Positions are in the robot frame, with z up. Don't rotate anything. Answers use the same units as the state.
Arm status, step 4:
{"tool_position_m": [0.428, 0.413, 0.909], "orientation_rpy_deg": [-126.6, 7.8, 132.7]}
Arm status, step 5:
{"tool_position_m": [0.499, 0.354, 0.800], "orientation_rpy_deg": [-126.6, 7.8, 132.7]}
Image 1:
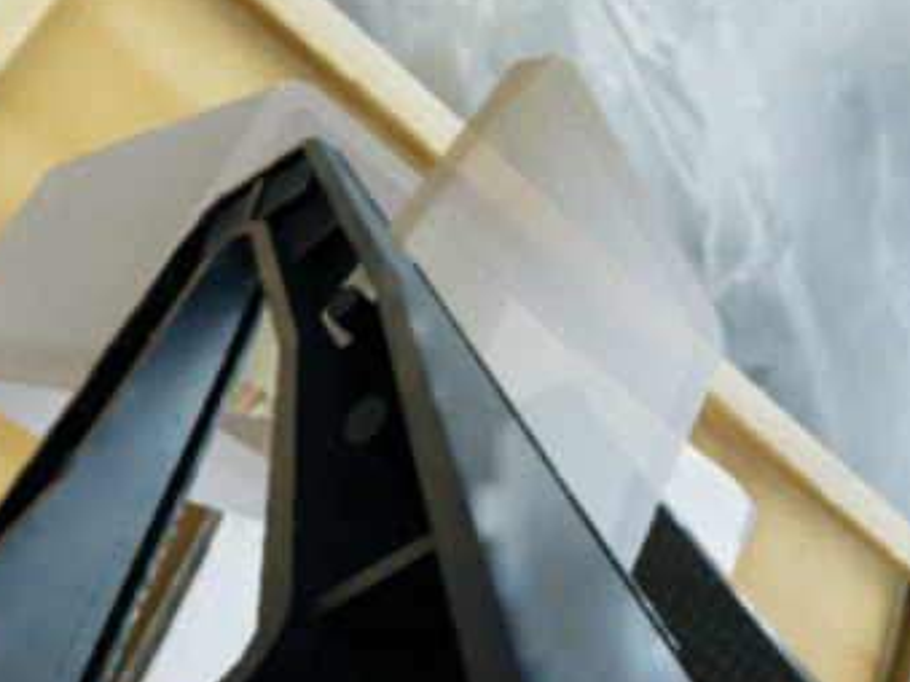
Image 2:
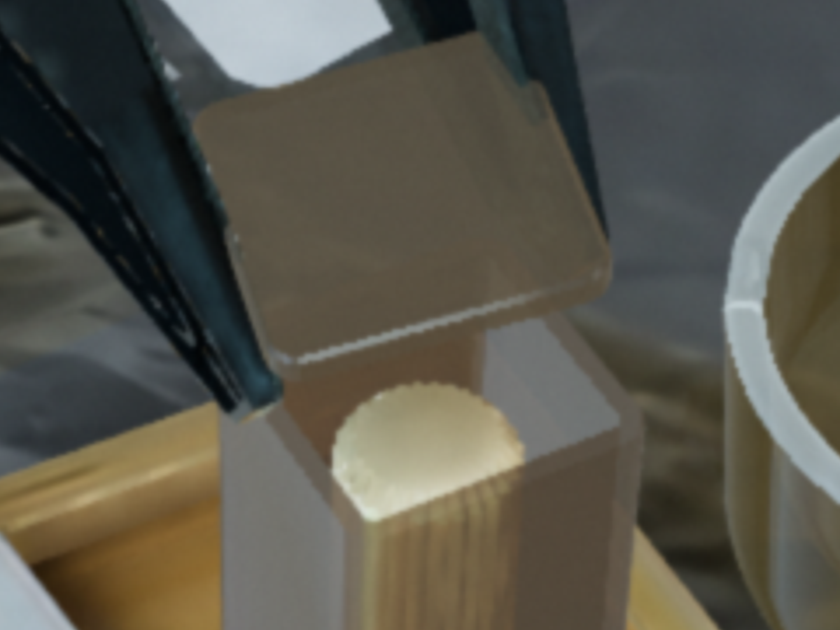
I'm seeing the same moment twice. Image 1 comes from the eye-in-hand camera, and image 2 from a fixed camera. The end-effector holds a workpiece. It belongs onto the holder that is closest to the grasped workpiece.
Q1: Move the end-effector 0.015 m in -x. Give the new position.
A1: [0.484, 0.354, 0.800]
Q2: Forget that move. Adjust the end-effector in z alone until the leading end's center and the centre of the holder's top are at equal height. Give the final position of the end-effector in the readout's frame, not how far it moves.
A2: [0.499, 0.354, 0.771]
